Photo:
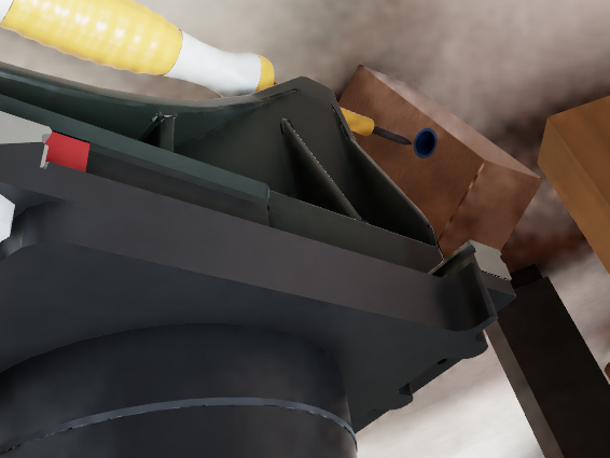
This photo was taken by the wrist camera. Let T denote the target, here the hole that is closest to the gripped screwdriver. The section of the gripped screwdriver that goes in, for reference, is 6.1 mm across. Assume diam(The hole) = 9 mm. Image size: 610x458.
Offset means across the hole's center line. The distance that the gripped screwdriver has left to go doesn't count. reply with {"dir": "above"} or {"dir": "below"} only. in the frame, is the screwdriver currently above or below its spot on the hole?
{"dir": "below"}
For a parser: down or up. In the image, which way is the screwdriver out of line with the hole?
down
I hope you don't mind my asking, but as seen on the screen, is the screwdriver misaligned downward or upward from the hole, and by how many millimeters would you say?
Downward, 2 mm
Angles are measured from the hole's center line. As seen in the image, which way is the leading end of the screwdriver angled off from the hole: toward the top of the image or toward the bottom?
bottom
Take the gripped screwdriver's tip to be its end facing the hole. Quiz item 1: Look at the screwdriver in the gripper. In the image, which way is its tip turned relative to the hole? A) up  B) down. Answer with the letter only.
B
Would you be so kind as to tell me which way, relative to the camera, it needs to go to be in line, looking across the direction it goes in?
Toward the camera
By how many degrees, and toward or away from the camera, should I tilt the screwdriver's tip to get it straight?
3 degrees, away from the camera.
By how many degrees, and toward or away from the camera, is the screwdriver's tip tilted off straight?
3 degrees, toward the camera.
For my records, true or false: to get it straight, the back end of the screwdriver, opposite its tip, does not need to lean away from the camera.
True
